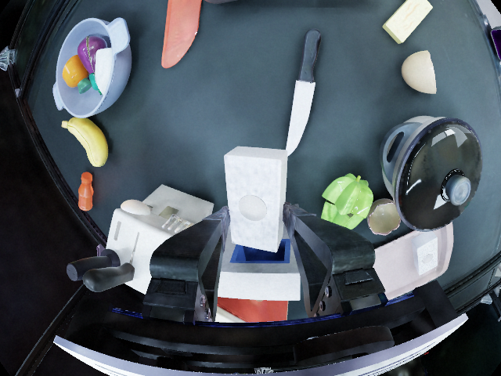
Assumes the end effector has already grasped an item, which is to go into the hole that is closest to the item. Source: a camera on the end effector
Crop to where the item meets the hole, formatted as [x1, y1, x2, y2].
[140, 110, 330, 300]
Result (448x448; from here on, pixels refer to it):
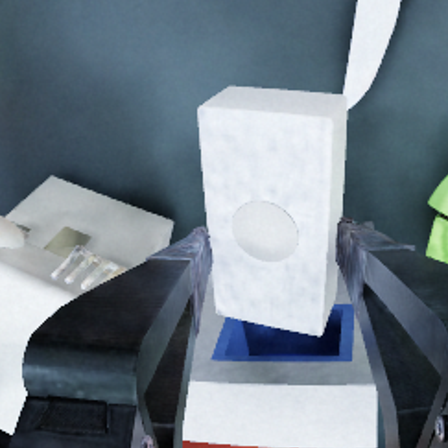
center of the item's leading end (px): (277, 306)
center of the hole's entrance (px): (285, 332)
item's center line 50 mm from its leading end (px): (275, 172)
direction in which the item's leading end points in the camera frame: [0.03, 0.89, 0.46]
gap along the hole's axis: 21.3 mm
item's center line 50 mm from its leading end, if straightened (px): (252, 171)
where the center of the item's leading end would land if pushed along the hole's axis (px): (285, 351)
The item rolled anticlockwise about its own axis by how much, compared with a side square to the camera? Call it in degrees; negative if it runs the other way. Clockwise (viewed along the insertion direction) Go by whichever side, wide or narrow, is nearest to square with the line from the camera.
-18.3
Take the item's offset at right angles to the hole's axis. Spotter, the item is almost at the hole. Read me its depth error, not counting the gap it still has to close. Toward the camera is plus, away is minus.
+10.3 mm
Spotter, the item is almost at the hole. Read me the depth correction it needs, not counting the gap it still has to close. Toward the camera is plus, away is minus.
-10.3 mm
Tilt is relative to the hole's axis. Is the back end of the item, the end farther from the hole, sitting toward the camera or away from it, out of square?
Toward the camera
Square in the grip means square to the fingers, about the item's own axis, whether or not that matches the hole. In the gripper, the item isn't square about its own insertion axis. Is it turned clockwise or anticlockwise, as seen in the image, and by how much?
clockwise, 20.3°
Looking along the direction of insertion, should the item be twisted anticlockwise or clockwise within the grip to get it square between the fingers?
anticlockwise
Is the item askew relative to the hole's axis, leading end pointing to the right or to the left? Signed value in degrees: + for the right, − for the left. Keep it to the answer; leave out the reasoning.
-7.2
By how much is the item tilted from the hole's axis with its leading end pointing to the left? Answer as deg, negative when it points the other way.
+7.2
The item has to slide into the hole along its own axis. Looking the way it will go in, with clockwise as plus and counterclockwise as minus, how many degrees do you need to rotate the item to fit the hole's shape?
-9.4°
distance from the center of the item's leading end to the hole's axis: 10.4 mm
